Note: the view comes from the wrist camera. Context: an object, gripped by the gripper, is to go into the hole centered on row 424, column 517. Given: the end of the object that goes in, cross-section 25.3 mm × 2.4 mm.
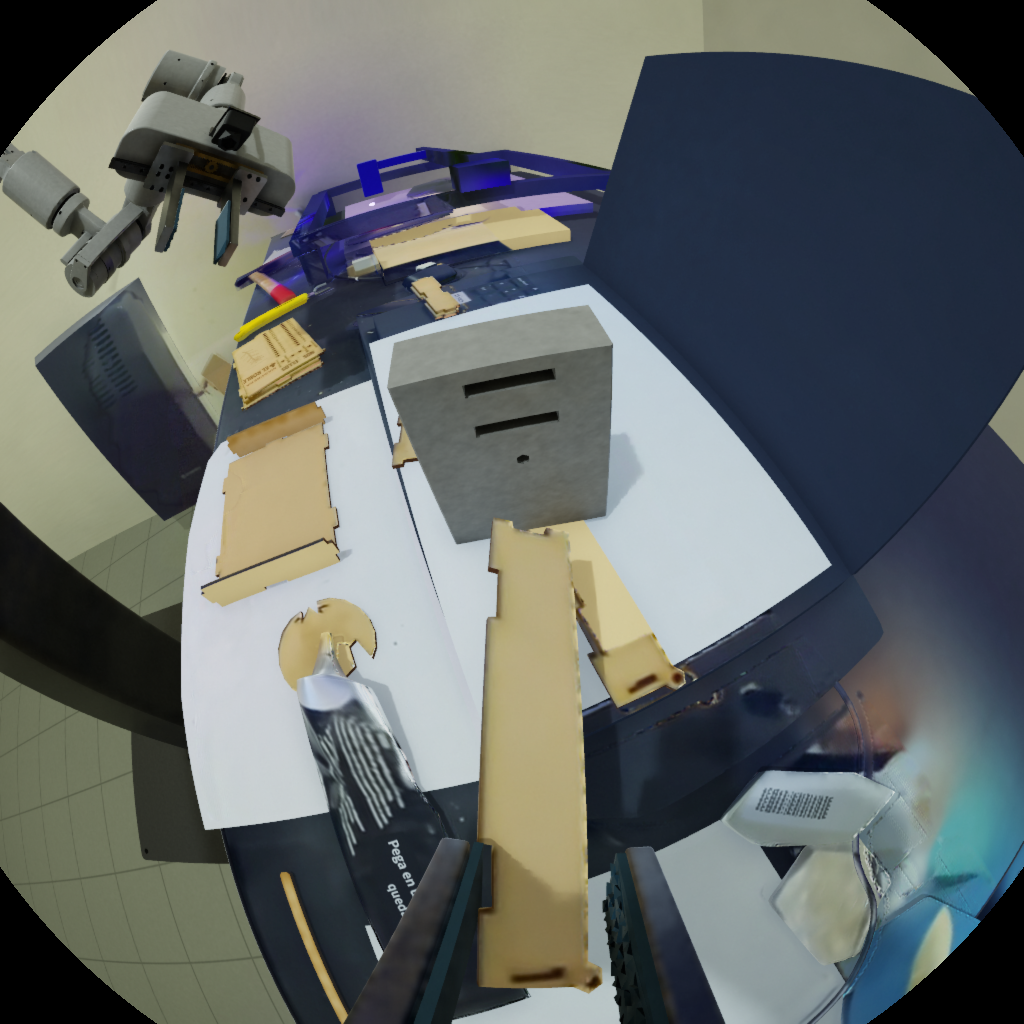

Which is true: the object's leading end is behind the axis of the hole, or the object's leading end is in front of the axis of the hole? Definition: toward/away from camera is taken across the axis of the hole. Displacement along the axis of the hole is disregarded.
Behind
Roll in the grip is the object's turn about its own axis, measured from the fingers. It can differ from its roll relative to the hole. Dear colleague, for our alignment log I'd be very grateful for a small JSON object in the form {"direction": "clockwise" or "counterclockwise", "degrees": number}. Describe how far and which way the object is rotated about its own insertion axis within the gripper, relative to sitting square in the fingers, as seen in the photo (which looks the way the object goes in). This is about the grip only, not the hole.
{"direction": "clockwise", "degrees": 17.1}
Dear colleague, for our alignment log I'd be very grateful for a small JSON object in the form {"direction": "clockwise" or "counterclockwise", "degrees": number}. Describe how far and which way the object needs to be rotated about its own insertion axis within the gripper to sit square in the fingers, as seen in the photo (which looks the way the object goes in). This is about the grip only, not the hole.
{"direction": "counterclockwise", "degrees": 17.1}
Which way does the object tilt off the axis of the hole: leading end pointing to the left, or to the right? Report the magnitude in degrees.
8.1° right
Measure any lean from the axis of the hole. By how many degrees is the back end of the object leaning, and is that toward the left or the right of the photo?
8.1°, toward the left.
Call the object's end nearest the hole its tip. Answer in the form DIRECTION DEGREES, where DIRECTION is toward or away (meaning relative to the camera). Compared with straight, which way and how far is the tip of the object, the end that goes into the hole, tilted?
away 5.6
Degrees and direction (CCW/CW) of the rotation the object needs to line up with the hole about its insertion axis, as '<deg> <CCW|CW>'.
22.9 CCW
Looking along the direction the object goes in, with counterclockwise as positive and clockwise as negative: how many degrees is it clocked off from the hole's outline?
-22.9°
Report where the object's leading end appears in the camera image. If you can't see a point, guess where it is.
(530, 526)
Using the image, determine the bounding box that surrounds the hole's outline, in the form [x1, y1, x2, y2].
[473, 410, 559, 437]
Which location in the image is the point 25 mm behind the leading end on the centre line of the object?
(531, 594)
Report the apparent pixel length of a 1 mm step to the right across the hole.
3.1
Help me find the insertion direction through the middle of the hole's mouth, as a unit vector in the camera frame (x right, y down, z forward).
[-0.13, -0.79, 0.60]
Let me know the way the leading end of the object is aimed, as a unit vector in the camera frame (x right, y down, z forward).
[0.02, -0.75, 0.66]
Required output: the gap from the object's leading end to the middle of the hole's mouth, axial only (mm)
27.2
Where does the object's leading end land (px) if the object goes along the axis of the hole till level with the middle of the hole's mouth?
(518, 464)
